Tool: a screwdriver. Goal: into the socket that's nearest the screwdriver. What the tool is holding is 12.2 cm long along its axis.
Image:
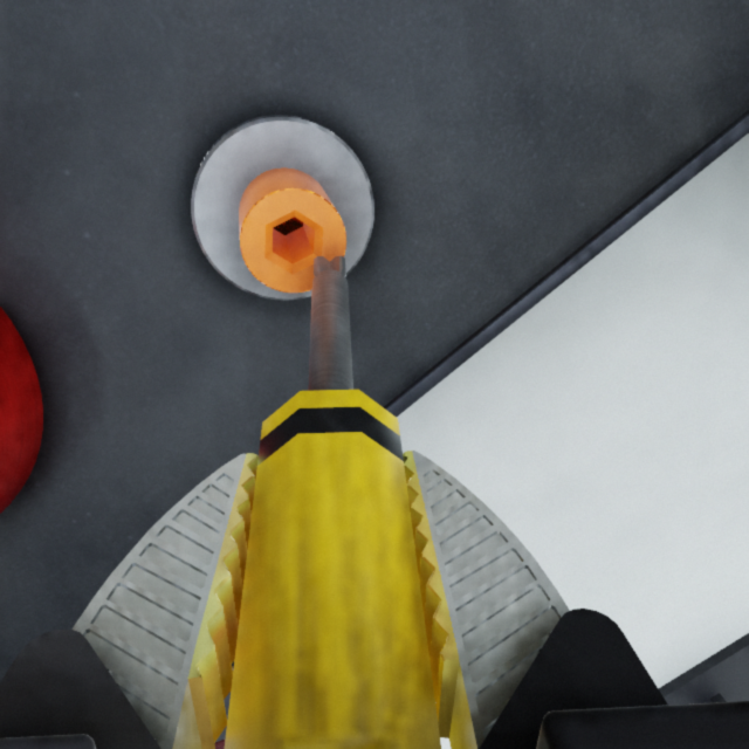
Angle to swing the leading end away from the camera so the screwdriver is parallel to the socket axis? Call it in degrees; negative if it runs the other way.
+8
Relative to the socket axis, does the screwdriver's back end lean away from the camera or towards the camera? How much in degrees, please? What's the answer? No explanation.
8 degrees away
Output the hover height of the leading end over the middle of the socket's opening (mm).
4
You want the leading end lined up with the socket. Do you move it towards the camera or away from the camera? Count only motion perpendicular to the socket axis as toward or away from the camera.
towards
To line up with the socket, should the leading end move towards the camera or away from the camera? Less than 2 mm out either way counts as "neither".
towards
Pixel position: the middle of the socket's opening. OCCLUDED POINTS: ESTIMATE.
(294, 242)
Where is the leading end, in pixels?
(329, 266)
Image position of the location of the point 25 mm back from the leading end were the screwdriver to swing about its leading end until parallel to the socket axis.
(344, 299)
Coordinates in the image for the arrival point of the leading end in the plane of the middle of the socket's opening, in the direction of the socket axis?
(327, 261)
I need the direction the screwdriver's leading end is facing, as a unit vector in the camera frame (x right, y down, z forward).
[-0.06, -0.62, 0.78]
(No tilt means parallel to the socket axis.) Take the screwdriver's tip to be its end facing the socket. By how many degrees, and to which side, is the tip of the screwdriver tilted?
11° to the right
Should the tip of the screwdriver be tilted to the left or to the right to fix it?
The tip should be tilted to the left.
